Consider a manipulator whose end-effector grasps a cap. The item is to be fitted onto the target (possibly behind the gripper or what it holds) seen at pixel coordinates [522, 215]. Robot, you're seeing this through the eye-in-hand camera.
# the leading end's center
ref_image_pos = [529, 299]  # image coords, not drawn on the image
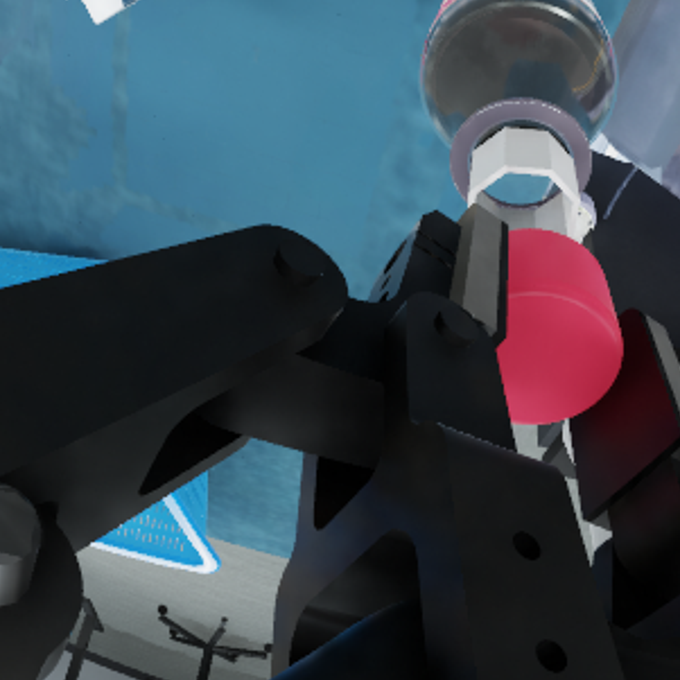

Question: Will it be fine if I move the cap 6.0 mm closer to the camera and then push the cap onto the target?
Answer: Not yet. Swing the cap's rear end 10° farther from the camera, pivoting on its leading end. Then make that move, and slide it straight on.
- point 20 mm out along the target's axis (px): [524, 275]
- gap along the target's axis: 19.9 mm
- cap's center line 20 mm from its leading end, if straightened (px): [532, 377]
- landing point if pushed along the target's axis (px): [526, 238]
